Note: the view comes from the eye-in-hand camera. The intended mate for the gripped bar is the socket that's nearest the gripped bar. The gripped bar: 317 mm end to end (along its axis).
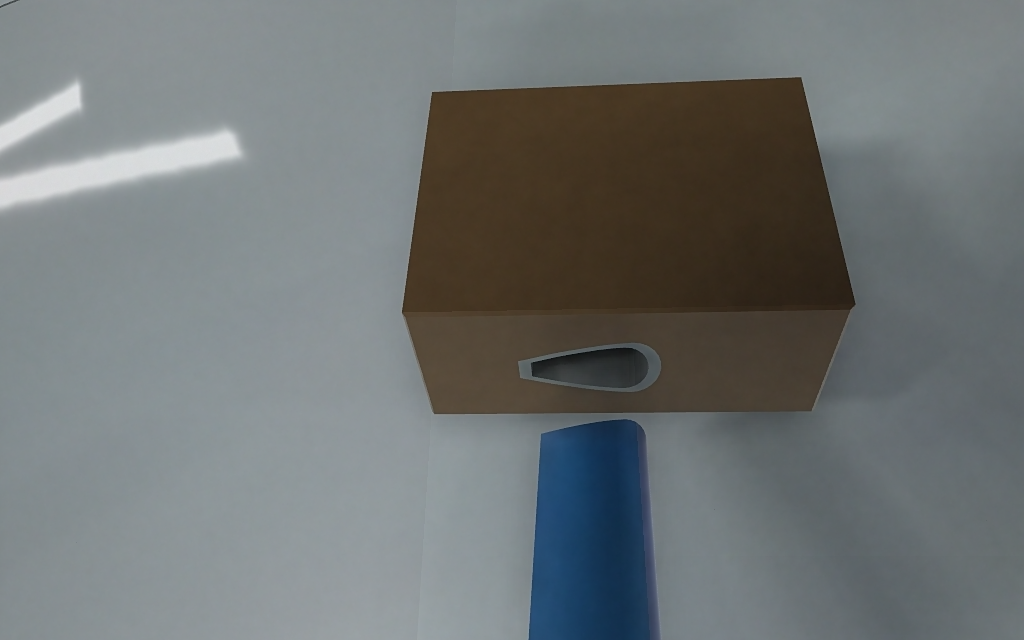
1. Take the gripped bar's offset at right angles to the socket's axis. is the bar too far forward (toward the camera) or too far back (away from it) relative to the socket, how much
too far back, 1.6 mm
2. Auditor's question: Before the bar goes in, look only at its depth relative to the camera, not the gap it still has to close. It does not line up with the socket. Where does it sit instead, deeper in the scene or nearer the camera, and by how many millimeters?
Deeper in the scene, 1.6 mm
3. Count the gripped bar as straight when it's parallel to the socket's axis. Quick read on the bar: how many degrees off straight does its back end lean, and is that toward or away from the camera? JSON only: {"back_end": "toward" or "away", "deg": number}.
{"back_end": "toward", "deg": 17}
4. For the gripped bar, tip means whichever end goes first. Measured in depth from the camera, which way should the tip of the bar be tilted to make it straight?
Toward the camera
